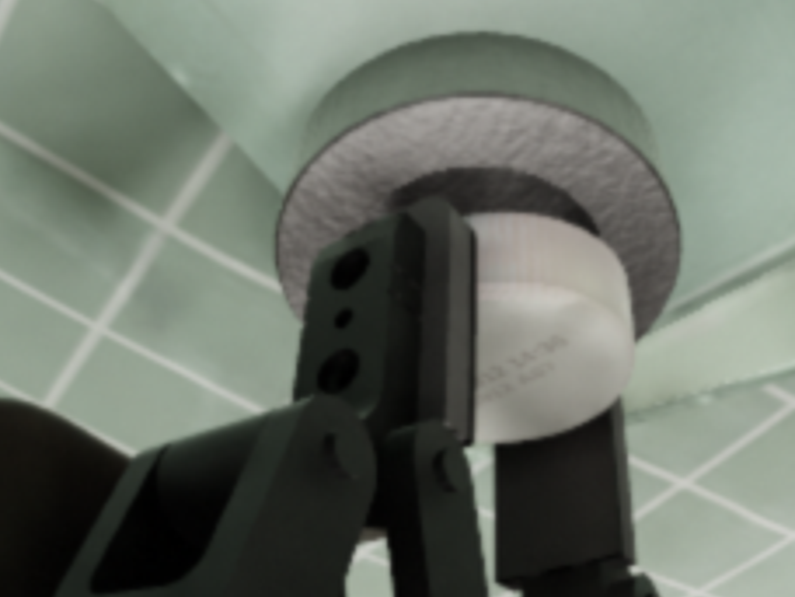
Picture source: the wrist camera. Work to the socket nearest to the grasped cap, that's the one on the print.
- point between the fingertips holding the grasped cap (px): (485, 339)
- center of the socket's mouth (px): (478, 270)
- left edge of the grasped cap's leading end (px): (372, 300)
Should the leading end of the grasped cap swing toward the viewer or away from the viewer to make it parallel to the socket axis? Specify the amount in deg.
8° away
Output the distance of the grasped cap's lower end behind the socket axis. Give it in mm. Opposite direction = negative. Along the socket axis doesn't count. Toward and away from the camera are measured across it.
0
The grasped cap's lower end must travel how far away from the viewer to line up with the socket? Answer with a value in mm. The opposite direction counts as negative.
0
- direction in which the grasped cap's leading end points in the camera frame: [0.04, -0.69, 0.72]
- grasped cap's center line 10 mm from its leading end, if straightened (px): (501, 342)
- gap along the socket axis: 7 mm
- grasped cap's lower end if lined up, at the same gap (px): (478, 299)
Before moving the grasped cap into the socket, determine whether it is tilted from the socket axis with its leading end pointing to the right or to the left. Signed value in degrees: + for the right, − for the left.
0
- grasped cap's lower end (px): (499, 298)
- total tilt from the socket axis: 8°
